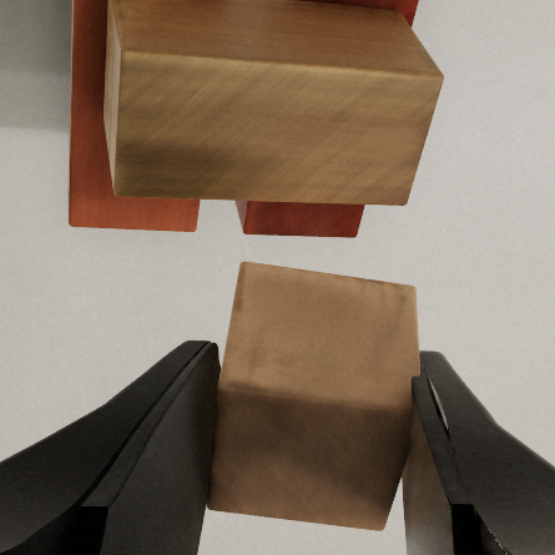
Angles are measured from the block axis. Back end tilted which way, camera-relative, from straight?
Toward the camera.
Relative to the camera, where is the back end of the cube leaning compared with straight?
Toward the camera
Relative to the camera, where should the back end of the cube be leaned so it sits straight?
Away from the camera
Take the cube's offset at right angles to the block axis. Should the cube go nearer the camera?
Yes
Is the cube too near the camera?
No
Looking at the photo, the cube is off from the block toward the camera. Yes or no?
No
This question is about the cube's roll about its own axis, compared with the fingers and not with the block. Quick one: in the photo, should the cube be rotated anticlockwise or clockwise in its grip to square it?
It should be rotated anticlockwise in its grip.
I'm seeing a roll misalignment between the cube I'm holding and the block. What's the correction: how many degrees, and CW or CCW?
3° CW
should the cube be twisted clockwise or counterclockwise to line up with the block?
clockwise
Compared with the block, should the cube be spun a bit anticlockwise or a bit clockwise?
clockwise
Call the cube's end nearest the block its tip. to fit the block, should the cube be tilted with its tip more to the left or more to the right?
left
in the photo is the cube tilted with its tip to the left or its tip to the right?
right
